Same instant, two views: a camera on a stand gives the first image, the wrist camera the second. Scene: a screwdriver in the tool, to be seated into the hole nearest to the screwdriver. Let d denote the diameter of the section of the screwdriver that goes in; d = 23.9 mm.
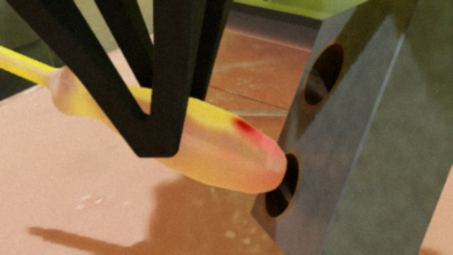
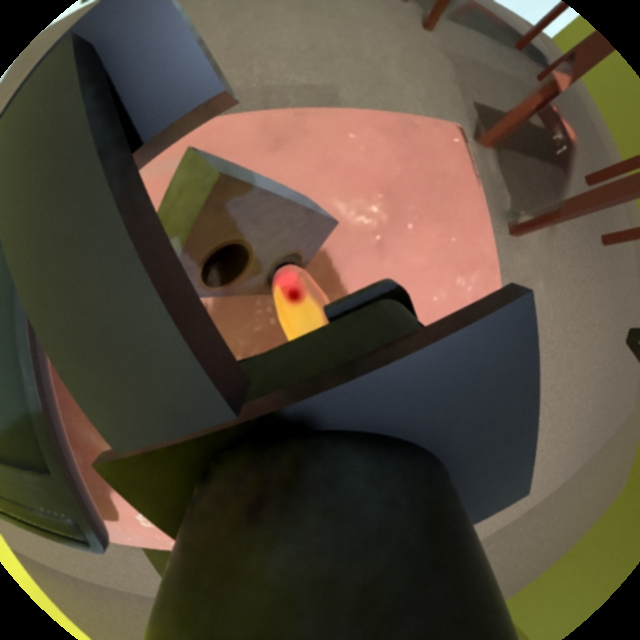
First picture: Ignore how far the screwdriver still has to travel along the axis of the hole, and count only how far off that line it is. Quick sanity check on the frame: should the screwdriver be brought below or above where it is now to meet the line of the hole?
Below
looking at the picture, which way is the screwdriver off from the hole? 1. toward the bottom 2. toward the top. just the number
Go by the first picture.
2
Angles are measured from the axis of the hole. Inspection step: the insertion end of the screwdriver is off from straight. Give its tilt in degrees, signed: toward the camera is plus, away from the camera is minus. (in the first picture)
17°
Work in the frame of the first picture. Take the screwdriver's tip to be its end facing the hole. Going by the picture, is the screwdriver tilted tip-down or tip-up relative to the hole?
tip-down
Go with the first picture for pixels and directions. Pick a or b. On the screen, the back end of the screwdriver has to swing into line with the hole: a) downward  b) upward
a
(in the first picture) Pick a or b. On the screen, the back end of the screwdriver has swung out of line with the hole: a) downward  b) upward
b
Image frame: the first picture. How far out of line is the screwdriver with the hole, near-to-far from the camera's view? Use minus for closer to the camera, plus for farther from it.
-2 mm
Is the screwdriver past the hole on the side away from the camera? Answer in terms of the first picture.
No
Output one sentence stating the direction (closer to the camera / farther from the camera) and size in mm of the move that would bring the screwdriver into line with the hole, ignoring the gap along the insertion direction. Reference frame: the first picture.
Move it 2 mm farther from the camera.
